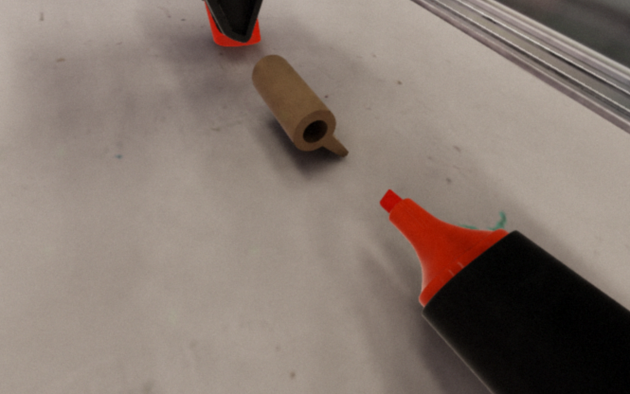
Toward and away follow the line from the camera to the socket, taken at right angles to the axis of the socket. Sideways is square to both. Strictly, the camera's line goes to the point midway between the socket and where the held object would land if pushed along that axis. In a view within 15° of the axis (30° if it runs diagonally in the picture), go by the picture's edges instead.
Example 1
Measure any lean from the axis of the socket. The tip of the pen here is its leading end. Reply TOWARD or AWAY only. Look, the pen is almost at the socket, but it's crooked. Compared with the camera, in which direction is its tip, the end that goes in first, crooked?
AWAY

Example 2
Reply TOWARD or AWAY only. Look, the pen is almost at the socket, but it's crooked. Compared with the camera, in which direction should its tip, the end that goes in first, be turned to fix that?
TOWARD

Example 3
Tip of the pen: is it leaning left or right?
Left.

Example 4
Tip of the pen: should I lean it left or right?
Right.

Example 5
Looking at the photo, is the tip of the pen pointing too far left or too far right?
It's pointing too far left.

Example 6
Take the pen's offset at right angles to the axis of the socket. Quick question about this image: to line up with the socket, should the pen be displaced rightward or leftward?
It should be displaced leftward.

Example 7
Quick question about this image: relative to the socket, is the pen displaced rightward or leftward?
It's displaced rightward.
